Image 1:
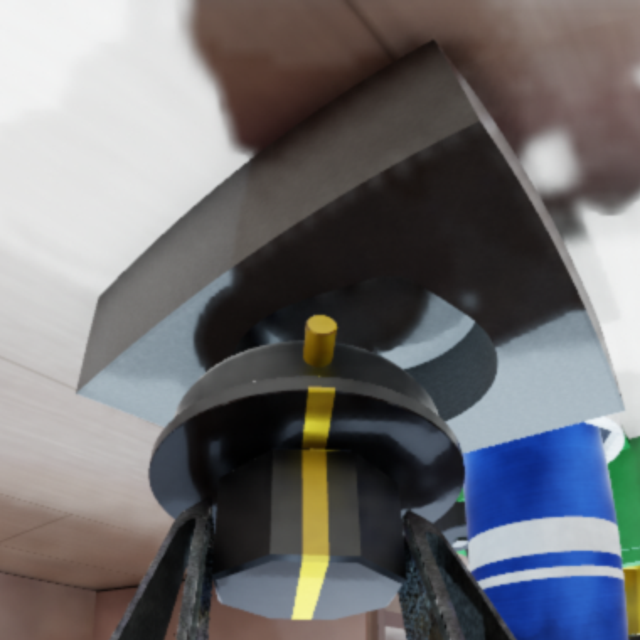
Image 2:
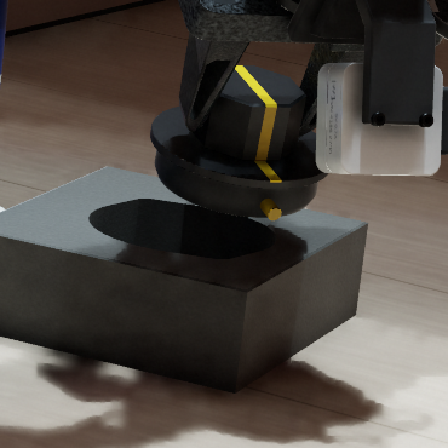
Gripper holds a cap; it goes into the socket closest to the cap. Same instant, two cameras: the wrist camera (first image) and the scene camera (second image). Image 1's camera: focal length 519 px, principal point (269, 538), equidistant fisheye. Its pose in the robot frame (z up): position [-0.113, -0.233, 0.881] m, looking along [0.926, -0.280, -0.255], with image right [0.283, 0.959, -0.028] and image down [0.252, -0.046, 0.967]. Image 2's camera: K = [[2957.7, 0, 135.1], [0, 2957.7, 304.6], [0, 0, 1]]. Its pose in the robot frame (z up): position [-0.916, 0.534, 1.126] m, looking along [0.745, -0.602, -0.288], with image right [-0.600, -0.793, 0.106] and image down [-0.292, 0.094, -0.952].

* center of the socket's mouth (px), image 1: (364, 379)
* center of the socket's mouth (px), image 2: (182, 227)
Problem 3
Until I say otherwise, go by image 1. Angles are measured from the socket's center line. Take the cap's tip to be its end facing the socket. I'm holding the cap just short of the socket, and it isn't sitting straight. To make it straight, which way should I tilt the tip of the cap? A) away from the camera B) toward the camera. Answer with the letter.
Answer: B
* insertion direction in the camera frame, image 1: [0.03, -0.97, 0.25]
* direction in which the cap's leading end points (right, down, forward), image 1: [0.03, -0.91, 0.42]
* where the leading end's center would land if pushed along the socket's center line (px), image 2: (228, 233)
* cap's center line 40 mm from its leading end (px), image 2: (251, 97)
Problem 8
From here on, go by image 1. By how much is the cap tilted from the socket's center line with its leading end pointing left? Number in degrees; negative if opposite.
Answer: +1
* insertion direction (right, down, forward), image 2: [-0.11, 0.95, 0.29]
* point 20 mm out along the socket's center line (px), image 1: (367, 438)
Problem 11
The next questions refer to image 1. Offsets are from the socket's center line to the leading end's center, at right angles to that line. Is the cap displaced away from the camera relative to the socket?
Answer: No
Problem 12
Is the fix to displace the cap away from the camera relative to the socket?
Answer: Yes
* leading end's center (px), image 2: (234, 183)
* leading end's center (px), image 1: (306, 429)
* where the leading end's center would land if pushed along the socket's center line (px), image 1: (306, 362)
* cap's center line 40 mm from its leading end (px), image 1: (307, 570)
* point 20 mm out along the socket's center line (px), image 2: (187, 182)
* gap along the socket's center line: 22 mm
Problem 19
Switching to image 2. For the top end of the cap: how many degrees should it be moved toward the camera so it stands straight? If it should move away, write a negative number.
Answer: -9°
